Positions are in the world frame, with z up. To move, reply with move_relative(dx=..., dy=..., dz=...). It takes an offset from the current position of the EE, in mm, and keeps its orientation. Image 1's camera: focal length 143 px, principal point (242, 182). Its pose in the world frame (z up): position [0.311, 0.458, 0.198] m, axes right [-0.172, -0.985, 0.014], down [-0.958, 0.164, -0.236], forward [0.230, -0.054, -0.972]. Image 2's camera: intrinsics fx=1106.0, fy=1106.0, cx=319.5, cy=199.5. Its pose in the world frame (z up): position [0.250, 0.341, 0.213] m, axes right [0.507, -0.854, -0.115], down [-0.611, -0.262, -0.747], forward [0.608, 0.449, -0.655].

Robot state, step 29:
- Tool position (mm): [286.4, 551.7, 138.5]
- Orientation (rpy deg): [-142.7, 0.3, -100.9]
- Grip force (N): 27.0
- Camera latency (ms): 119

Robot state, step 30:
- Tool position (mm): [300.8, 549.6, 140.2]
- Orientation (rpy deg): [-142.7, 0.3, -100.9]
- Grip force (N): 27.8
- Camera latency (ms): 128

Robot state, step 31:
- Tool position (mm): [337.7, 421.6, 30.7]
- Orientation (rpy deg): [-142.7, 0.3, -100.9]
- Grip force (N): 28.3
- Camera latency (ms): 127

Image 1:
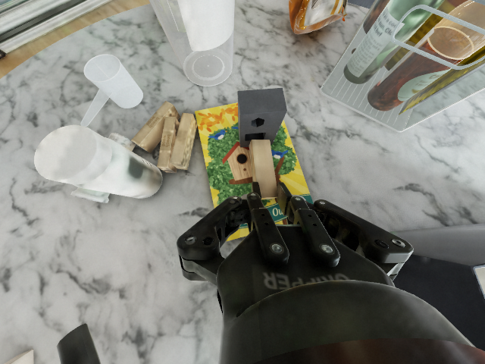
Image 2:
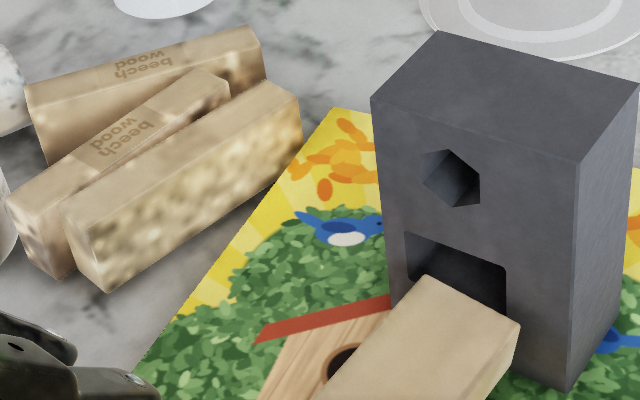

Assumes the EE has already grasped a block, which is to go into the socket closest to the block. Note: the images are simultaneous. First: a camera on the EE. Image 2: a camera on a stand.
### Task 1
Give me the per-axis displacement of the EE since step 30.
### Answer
[36.9, -128.0, -109.5]
